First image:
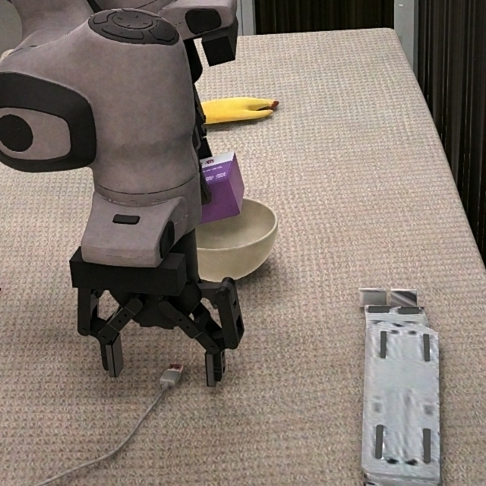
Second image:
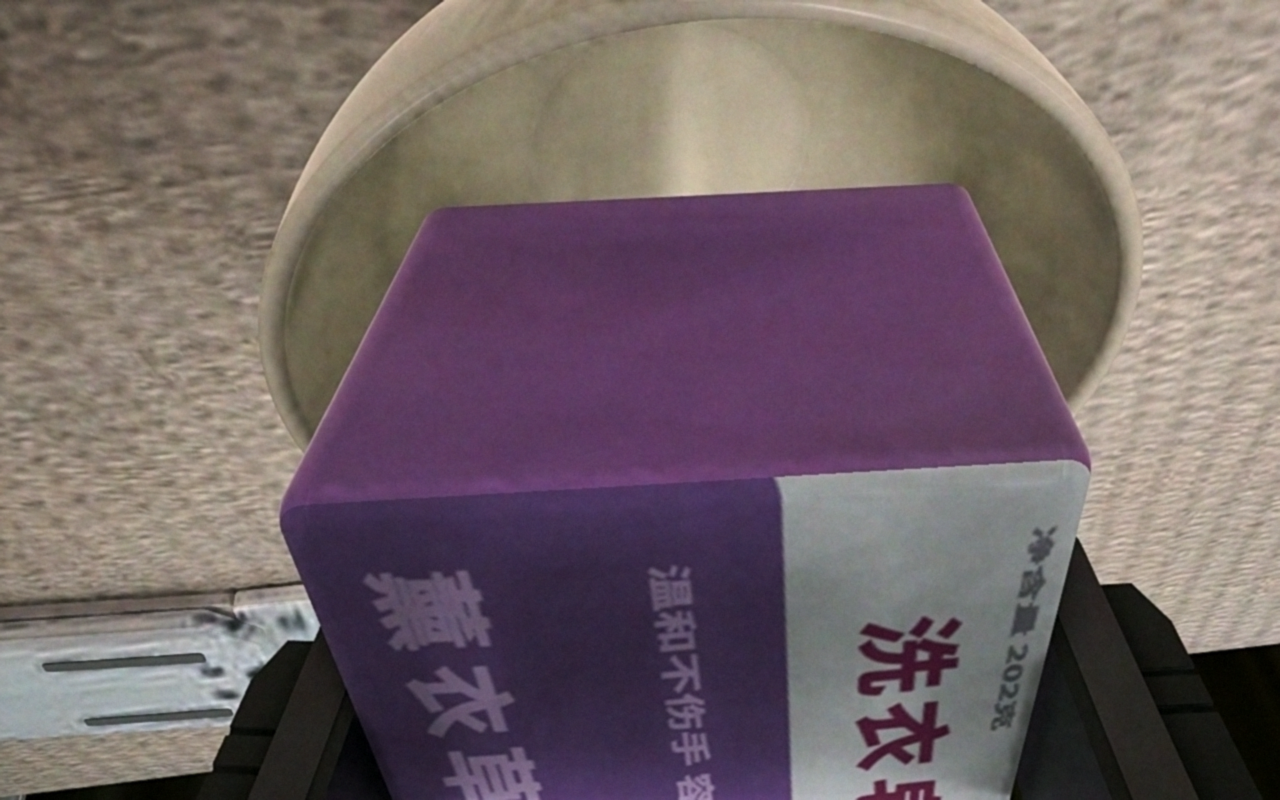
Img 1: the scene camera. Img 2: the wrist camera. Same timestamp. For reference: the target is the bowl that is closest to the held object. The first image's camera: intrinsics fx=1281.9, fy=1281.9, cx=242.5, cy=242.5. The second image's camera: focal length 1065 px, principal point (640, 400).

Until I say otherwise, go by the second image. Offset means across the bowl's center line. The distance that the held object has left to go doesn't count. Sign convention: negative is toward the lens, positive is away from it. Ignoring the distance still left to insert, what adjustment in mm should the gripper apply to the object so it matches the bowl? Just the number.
8.2
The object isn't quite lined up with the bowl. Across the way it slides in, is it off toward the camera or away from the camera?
toward
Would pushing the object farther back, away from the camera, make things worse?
No
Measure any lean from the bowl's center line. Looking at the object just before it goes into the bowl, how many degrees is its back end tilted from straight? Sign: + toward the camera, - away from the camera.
+14°
